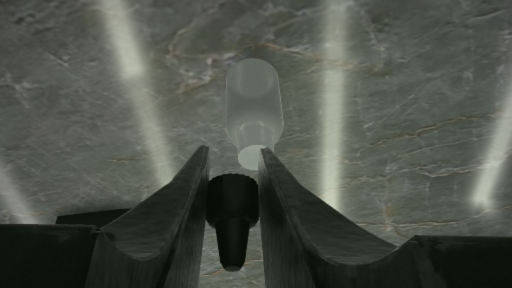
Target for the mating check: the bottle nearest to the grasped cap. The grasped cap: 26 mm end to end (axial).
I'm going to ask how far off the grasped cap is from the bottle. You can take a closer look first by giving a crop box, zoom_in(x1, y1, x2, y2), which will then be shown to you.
zoom_in(140, 68, 360, 288)
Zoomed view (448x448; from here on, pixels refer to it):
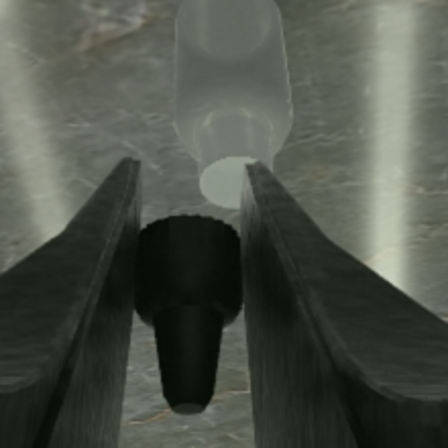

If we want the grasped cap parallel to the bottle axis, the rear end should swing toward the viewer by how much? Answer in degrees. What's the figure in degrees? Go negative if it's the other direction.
+13

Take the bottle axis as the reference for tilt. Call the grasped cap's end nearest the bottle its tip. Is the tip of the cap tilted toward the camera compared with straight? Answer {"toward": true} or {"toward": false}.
{"toward": true}

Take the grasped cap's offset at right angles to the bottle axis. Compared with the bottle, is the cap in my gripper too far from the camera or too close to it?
It's too close to the camera.

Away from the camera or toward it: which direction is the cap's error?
Toward the camera.

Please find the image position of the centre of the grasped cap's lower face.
[188, 240]

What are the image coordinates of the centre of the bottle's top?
[236, 183]

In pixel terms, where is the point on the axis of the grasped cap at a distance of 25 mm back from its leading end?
[188, 405]

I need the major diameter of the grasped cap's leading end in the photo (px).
104 px

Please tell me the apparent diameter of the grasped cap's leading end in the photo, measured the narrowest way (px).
50 px

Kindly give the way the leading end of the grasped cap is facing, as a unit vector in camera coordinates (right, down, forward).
[-0.03, -0.83, 0.56]

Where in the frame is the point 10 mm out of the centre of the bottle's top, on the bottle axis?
[238, 230]

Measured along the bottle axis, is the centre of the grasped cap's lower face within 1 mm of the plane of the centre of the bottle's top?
No

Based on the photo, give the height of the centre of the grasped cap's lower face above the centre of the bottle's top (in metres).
0.0130 m

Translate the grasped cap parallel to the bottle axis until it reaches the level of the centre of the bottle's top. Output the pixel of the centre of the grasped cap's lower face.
[188, 177]

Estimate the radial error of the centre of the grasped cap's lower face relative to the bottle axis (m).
0.0076 m
